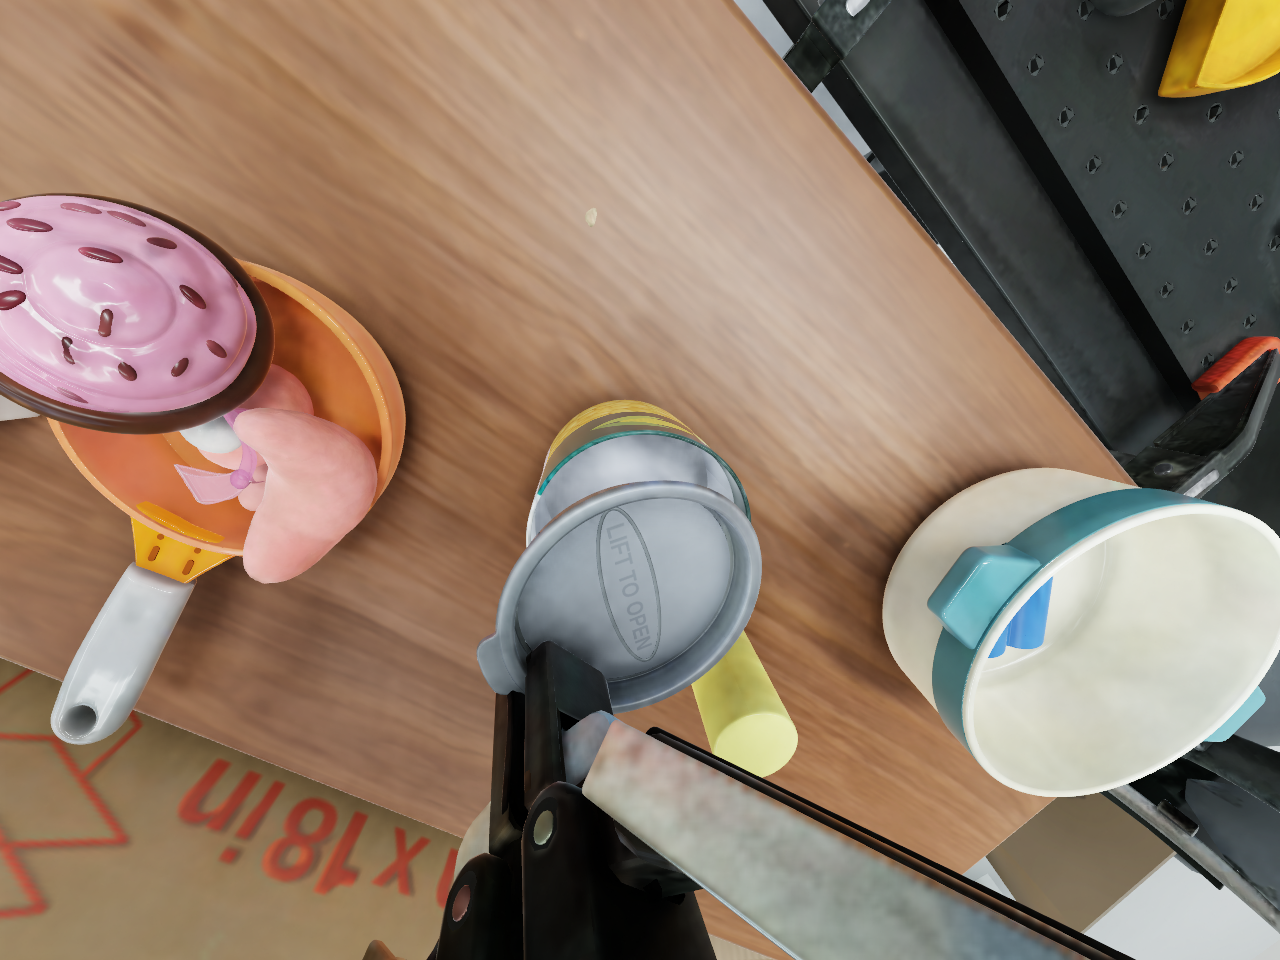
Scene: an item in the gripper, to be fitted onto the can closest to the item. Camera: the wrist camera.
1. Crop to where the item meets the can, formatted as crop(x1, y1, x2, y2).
crop(380, 270, 860, 750)
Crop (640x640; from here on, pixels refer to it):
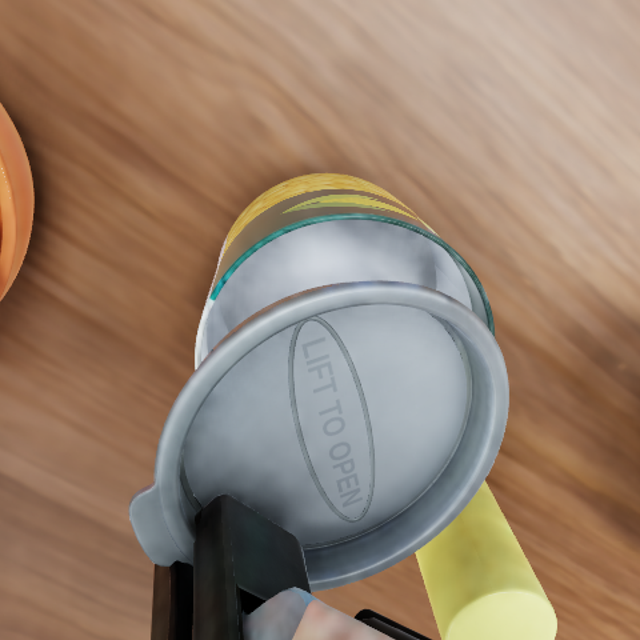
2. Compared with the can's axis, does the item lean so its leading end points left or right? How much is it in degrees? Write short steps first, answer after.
Leading end at x=333, y=424
10 mm back along its center line: x=351, y=457
If it were straight, that would be at x=339, y=455
The difference has a component of 10.8 px right
At about 5.69 px/mm, that's 10.8 / 5.69 = 1.9 mm
Its rear end leans asin(1.9 / 10) = 11° that way, so its leading end points left
So: 11 degrees left
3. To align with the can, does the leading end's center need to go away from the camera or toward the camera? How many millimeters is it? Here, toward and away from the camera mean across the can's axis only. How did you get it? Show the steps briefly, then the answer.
Leading end at x=333, y=424, can at x=348, y=360
Gap along the axis ≈ 16.4 mm
Pushed straight on, it lands at x=326, y=384
Its miss has a component of 17.6 px away from the camera
Scale that way ≈ 4.17 px/mm
Offset = 17.6 / 4.17 = 4.2 mm
So: 4.2 mm toward
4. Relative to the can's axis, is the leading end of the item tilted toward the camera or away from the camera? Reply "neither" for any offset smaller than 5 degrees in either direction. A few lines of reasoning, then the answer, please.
Leading end at x=333, y=424
10 mm back along its center line: x=351, y=457
If it were straight, that would be at x=339, y=455
The difference has a component of 6.2 px away from the camera
At about 4.84 px/mm, that's 6.2 / 4.84 = 1.3 mm
Its rear end leans asin(1.3 / 10) = 7° that way, so its leading end points toward the camera
So: Toward
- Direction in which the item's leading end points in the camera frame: [-0.32, -0.38, 0.87]
